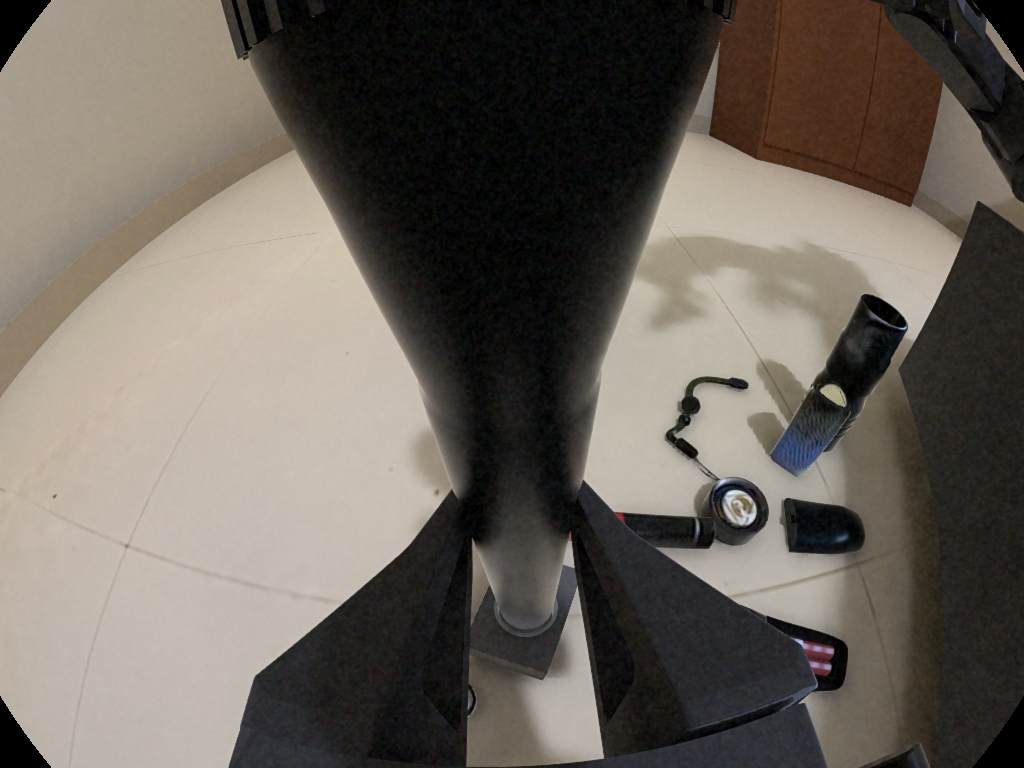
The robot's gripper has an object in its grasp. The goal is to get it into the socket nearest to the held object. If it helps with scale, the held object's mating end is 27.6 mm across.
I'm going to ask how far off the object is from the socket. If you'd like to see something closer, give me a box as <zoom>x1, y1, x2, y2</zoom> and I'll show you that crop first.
<zoom>400, 460, 600, 660</zoom>
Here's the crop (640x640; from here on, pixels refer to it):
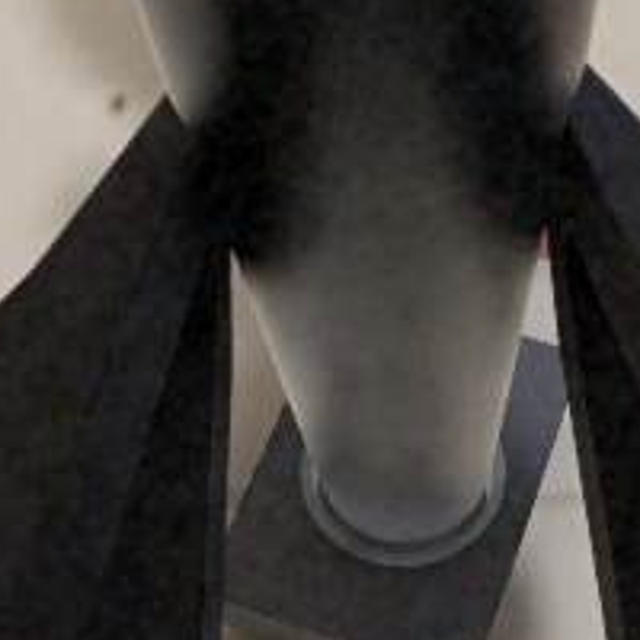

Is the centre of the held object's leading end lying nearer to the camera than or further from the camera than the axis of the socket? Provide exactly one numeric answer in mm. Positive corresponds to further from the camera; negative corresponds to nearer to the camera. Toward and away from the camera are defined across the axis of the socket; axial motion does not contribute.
0

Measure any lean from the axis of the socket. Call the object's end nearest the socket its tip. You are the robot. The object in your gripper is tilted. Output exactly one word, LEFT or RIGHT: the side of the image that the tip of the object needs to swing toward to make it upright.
LEFT

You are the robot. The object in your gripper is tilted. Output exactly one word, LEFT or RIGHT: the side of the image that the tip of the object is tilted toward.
RIGHT

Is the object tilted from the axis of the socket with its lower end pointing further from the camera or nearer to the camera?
Further

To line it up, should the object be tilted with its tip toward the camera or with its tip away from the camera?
Tilt it 4° with its tip toward the camera.

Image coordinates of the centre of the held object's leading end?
[404, 461]

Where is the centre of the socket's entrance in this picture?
[402, 470]

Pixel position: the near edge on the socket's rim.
[397, 554]

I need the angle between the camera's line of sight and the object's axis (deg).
12

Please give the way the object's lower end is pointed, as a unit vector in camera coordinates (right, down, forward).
[0.05, 0.67, 0.74]

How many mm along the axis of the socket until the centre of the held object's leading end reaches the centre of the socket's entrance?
4 mm

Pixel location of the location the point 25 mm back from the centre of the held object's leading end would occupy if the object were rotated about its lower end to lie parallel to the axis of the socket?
[407, 416]

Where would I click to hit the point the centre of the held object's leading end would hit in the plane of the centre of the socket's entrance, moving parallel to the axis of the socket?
[404, 468]
